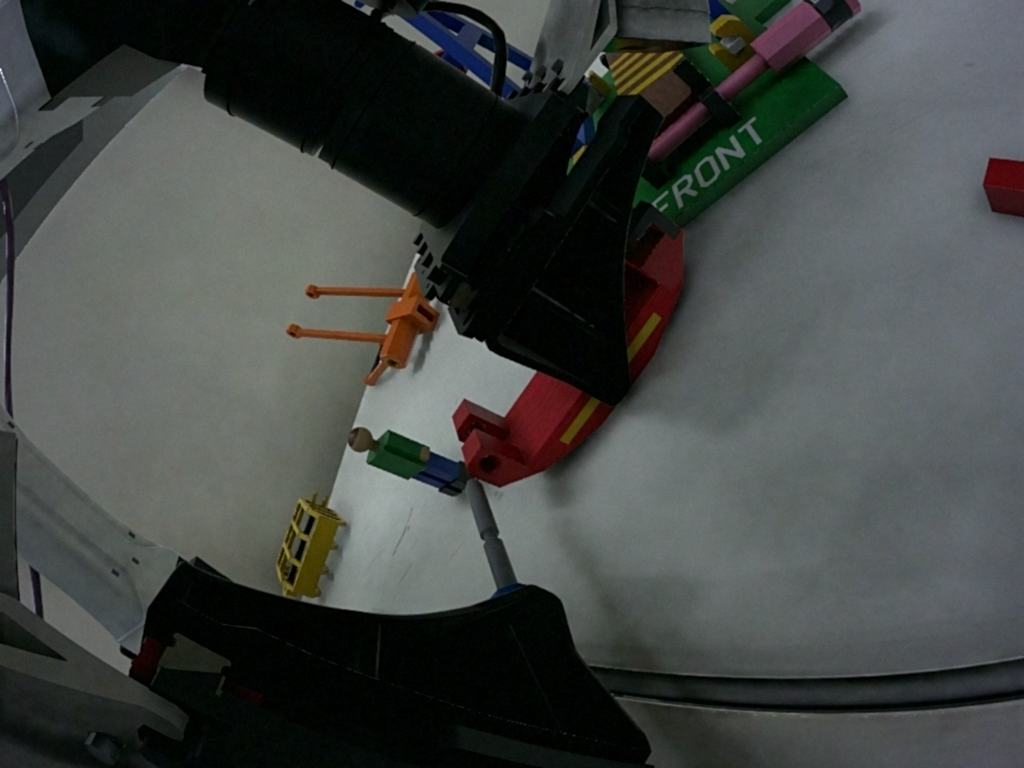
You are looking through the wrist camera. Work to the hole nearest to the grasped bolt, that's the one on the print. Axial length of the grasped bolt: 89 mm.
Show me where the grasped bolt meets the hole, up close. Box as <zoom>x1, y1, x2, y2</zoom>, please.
<zoom>370, 410, 530, 570</zoom>
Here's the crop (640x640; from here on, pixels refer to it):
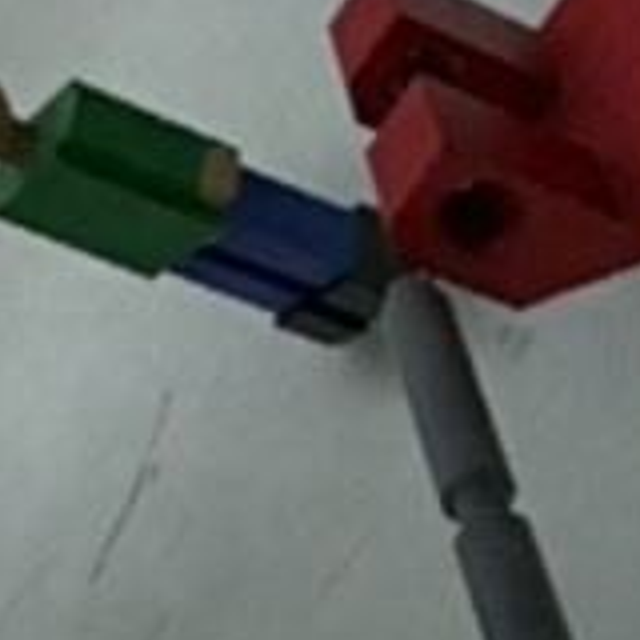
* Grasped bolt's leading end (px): (409, 291)
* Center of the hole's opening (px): (427, 83)
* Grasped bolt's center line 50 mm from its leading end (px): (517, 608)
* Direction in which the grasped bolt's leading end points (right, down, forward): [-0.26, -0.45, 0.86]
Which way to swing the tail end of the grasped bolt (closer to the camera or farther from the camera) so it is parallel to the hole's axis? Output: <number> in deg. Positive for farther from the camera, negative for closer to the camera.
0.3
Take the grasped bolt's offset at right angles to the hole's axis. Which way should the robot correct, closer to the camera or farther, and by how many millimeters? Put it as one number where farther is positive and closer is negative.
-5.7 mm
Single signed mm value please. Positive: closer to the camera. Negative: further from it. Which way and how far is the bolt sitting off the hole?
-5.7
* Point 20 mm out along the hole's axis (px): (462, 176)
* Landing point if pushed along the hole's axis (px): (362, 146)
